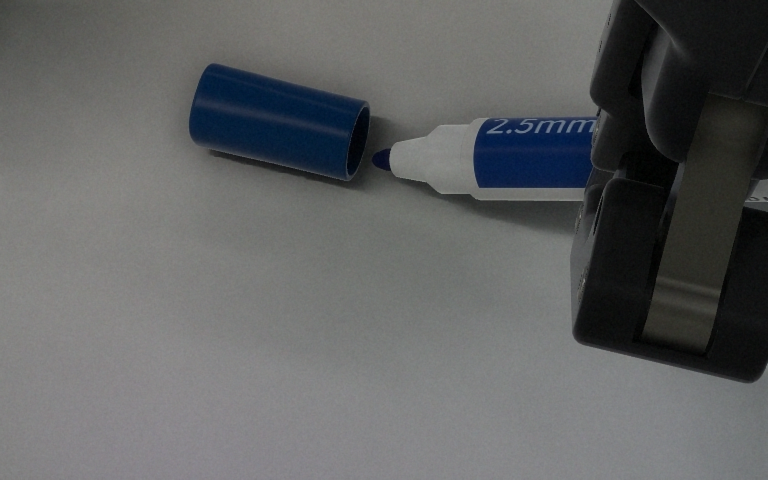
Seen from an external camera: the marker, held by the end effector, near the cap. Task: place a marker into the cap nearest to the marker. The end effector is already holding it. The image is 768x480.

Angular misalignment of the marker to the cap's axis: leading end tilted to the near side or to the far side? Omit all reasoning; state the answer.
Far side
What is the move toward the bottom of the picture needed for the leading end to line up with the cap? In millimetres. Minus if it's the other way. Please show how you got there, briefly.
Leading end at (372, 159), cap at (358, 141)
Gap along the axis ≈ 3.7 mm
Pushed straight in, it lands at (354, 155)
Its miss has a component of 14.6 px toward the bottom of the picture
Scale that way ≈ 5.12 px/mm
Offset = 14.6 / 5.12 = 2.9 mm
=> -2.9
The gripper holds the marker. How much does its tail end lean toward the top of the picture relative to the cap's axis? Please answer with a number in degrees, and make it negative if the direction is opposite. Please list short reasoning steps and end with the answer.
Leading end at (372, 159)
30 mm back along its center line: (507, 159)
If it were straight, that would be at (520, 195)
The difference has a component of 32.5 px toward the top of the picture
At about 5.25 px/mm, that's 32.5 / 5.25 = 6.2 mm
Its tail end leans asin(6.2 / 30) = 12° that way, so its leading end points toward the bottom of the picture
=> 12
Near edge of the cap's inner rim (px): (350, 139)
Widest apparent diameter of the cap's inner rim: 71 px
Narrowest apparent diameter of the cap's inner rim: 15 px
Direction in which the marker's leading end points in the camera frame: [-0.85, -0.01, 0.52]
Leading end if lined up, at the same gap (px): (376, 145)
